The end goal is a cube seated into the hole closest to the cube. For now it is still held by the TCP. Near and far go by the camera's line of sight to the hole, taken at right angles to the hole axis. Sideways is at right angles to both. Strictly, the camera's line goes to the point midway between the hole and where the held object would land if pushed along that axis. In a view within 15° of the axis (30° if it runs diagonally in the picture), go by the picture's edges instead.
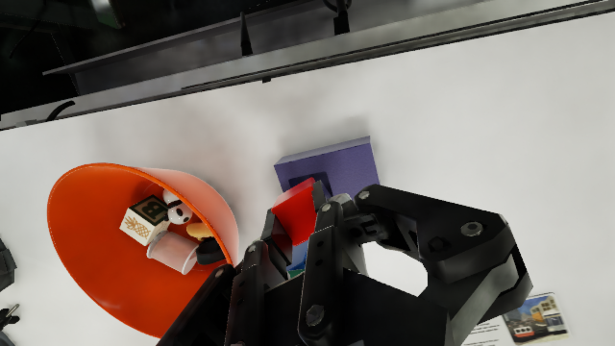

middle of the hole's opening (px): (312, 193)
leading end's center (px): (305, 203)
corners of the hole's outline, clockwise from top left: (287, 179), (326, 170), (336, 207), (299, 213)
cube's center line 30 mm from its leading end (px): (302, 218)
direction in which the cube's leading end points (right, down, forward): [0.04, -0.19, 0.98]
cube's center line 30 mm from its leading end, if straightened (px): (293, 225)
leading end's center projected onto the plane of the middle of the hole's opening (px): (309, 193)
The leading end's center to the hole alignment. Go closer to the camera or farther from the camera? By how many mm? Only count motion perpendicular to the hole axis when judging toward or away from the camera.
closer, 1.0 mm
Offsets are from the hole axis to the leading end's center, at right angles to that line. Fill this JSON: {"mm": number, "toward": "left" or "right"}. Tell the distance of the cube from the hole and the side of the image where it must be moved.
{"mm": 1.5, "toward": "right"}
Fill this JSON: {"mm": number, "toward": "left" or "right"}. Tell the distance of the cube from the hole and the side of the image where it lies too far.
{"mm": 1.5, "toward": "left"}
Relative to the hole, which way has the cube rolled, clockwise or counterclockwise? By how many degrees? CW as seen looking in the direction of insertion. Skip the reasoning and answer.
counterclockwise, 14.9°
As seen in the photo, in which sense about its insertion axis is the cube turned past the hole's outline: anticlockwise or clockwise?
anticlockwise
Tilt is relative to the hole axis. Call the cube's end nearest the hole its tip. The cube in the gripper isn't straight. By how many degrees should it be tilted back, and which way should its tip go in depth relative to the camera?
13.4°, tip toward the camera
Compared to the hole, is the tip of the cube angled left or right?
Left.
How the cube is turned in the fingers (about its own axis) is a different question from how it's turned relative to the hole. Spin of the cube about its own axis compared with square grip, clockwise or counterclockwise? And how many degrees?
counterclockwise, 0.9°
